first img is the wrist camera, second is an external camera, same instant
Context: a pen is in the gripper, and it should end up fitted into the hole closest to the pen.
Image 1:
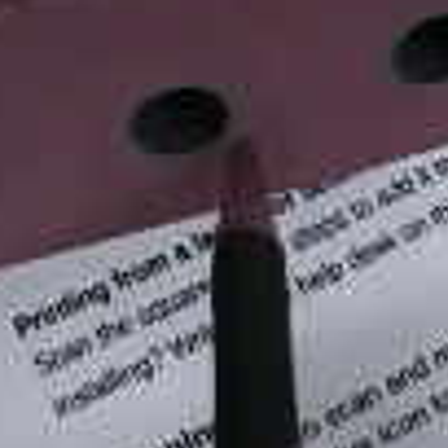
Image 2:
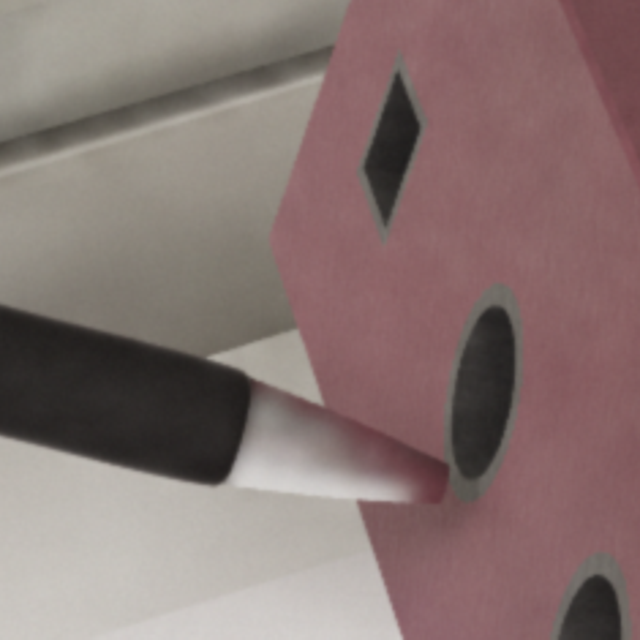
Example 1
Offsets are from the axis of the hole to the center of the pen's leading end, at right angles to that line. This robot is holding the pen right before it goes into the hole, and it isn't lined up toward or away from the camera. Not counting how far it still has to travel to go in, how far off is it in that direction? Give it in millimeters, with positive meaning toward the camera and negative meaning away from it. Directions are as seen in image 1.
-4.4 mm

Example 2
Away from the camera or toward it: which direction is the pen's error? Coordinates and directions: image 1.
Away from the camera.
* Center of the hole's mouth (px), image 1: [179, 122]
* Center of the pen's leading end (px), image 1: [243, 145]
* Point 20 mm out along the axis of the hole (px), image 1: [205, 230]
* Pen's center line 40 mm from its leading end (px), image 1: [253, 387]
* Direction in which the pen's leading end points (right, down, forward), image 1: [-0.04, -0.76, 0.64]
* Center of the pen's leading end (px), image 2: [443, 484]
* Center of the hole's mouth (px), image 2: [483, 392]
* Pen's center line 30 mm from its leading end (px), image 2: [99, 395]
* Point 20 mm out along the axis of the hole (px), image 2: [260, 356]
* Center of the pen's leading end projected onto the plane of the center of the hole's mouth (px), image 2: [486, 491]
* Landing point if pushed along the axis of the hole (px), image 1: [237, 126]
